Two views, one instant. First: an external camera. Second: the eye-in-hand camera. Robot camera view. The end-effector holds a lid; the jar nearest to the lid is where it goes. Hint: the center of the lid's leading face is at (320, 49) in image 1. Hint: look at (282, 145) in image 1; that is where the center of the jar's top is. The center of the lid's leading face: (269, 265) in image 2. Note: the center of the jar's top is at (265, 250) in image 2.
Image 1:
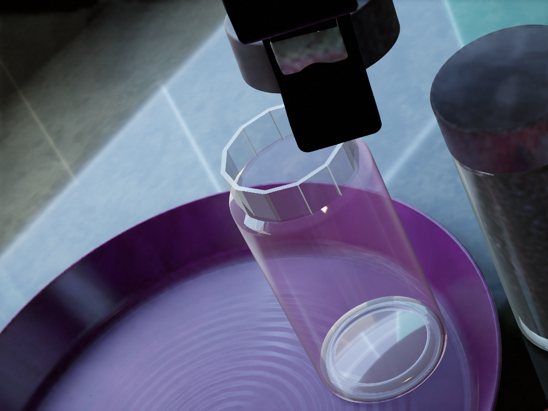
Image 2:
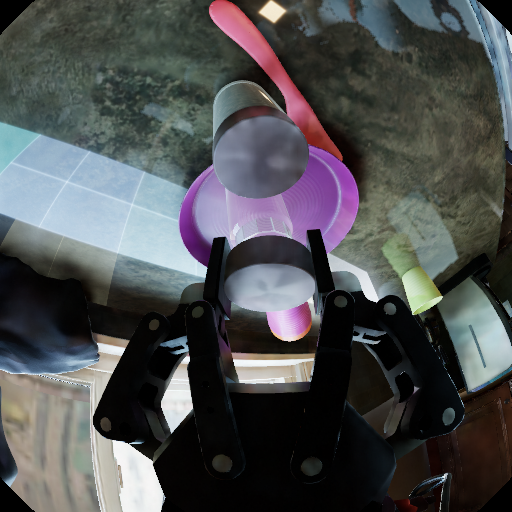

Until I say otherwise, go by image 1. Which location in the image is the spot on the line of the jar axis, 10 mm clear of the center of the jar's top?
(269, 118)

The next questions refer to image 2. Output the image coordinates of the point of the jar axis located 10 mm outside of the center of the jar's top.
(268, 263)

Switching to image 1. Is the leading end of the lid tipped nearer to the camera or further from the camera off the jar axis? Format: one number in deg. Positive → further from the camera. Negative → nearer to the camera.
-7.9

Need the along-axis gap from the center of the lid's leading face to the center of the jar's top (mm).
25 mm

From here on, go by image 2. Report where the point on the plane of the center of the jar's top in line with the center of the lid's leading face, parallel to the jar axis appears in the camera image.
(261, 229)

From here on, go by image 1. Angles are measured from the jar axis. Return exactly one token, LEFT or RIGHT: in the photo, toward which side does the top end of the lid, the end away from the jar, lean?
RIGHT

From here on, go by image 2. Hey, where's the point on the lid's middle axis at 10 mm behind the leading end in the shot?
(269, 282)

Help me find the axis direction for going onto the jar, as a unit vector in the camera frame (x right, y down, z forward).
[-0.15, -0.79, 0.60]

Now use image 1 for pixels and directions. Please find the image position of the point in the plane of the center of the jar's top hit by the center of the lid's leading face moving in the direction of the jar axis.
(351, 119)

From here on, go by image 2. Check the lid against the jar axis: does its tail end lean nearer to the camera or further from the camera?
Nearer

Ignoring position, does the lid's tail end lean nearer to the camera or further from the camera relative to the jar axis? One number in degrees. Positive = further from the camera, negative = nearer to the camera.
-4.3

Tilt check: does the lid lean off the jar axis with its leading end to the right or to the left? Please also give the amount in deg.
Right, 8.4°
